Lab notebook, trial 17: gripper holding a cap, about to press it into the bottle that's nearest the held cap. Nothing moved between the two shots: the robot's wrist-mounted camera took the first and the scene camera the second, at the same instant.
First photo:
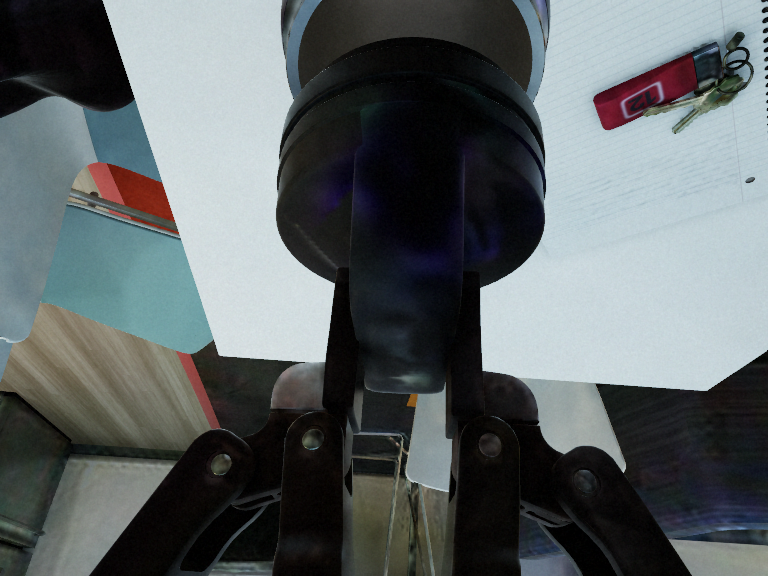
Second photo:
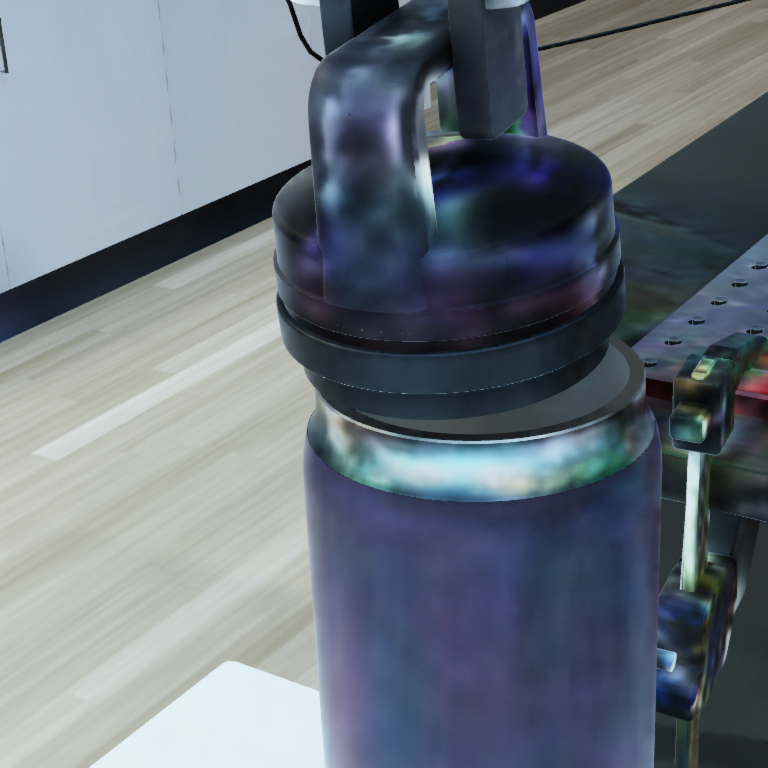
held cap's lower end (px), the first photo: (411, 136)
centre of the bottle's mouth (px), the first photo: (413, 79)
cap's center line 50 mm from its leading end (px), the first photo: (407, 275)
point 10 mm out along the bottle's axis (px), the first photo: (414, 100)
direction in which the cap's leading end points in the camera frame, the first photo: [0.05, -0.88, 0.48]
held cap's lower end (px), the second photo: (455, 343)
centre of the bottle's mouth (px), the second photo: (479, 370)
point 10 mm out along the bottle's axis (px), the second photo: (478, 330)
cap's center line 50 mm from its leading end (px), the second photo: (434, 132)
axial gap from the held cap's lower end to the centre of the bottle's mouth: 11 mm
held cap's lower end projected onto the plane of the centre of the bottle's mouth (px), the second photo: (456, 389)
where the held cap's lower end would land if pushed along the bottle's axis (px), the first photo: (411, 112)

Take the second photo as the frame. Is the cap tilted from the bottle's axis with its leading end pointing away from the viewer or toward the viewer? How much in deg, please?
away, 5°

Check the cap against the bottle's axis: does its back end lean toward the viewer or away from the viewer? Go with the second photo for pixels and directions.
toward

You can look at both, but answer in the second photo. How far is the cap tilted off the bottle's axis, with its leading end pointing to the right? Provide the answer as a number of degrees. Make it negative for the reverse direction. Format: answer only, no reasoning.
3

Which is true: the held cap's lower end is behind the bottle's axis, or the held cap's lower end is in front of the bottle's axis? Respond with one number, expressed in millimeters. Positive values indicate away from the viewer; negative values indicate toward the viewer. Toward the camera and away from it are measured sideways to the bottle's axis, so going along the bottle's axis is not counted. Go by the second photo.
-11

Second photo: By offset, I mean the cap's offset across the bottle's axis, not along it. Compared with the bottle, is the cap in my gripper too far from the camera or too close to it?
It's too close to the camera.

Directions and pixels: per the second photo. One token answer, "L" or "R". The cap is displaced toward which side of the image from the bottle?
L

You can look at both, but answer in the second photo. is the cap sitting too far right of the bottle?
no

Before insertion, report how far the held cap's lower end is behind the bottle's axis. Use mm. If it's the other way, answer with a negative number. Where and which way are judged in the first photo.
12

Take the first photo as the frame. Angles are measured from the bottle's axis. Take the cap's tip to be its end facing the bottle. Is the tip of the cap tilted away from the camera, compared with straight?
No

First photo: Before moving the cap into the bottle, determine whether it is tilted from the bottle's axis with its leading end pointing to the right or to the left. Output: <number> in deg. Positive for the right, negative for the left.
1
